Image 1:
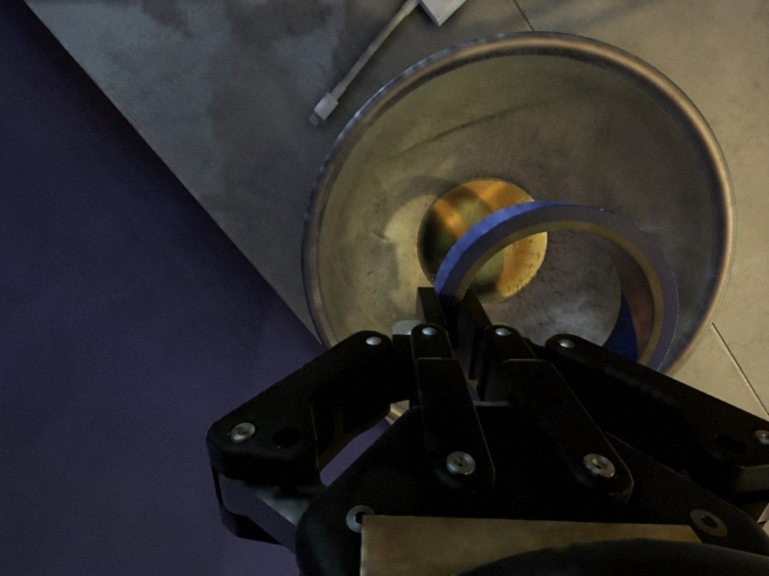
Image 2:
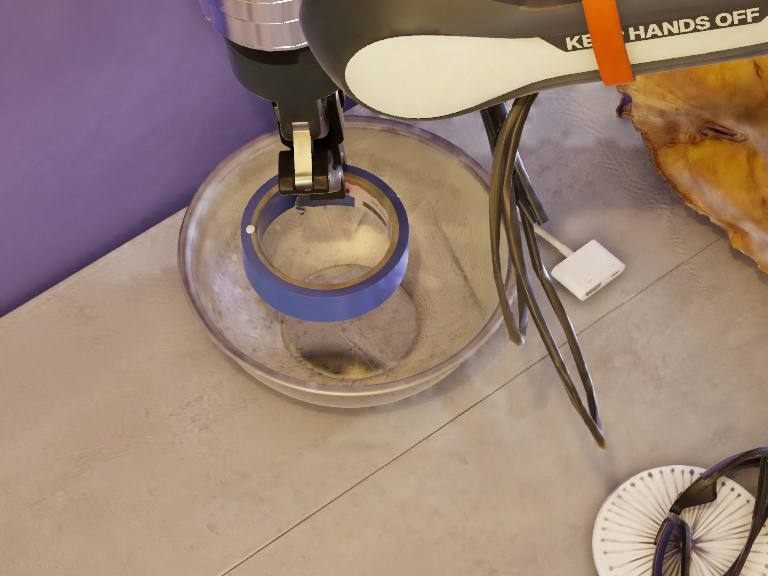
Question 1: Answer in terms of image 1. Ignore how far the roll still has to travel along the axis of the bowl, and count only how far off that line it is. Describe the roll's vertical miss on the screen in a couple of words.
Too far down

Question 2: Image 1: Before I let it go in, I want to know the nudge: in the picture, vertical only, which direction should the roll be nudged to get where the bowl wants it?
Up

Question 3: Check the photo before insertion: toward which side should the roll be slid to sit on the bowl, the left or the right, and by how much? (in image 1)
The left, 10 mm

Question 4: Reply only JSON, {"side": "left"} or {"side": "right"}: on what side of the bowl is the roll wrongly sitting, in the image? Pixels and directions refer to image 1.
{"side": "right"}

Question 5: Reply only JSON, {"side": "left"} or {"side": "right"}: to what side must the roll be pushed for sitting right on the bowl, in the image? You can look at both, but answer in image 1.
{"side": "left"}
